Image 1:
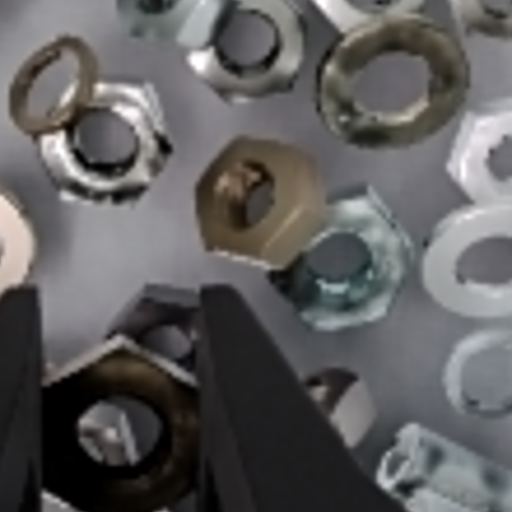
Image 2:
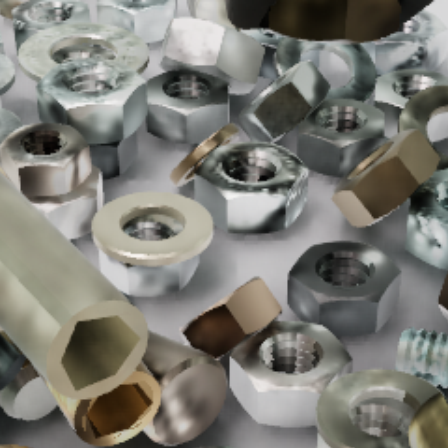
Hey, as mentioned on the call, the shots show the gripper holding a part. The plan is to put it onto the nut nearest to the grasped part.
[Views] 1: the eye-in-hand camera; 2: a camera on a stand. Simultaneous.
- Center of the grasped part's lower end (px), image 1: (118, 424)
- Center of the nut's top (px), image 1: (164, 354)
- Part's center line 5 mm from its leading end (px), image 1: (119, 435)
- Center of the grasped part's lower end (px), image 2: (323, 29)
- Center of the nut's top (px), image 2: (345, 268)
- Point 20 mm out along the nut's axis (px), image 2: (354, 127)
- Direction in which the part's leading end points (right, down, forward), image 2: [-0.06, 0.87, 0.49]
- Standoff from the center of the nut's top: 29.6 mm
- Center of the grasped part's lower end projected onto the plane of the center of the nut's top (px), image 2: (314, 247)
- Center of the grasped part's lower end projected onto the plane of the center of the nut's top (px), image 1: (140, 311)
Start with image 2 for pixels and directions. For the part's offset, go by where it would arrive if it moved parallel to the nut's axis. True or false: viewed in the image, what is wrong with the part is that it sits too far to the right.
False
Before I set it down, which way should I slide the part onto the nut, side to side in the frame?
Right
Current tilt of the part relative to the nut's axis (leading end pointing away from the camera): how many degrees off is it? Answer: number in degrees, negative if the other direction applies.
-15
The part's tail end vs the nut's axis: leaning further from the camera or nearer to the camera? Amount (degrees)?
Further, 15°
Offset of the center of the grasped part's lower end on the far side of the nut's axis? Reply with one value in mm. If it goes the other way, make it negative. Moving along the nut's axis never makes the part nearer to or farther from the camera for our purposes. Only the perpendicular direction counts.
+4.3
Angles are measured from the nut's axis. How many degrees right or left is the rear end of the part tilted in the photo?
2° right.
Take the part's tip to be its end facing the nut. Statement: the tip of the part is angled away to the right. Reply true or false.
false
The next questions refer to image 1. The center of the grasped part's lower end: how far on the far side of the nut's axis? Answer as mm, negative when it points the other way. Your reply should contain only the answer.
-4.9
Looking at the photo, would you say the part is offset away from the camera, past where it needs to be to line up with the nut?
No
